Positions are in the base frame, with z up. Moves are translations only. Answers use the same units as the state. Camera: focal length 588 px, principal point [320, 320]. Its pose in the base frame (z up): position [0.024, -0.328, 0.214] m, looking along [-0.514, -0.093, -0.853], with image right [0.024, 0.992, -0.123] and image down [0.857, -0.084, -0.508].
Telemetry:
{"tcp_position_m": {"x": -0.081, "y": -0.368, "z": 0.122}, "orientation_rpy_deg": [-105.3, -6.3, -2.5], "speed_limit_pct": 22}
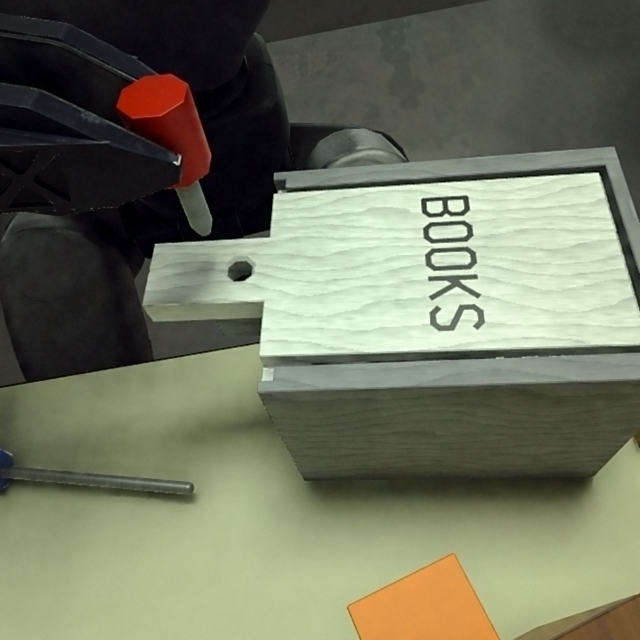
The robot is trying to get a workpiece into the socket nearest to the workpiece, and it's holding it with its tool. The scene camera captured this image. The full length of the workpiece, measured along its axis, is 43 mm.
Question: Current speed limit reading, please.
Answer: 22%

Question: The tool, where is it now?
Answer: {"x": -0.081, "y": -0.368, "z": 0.122}
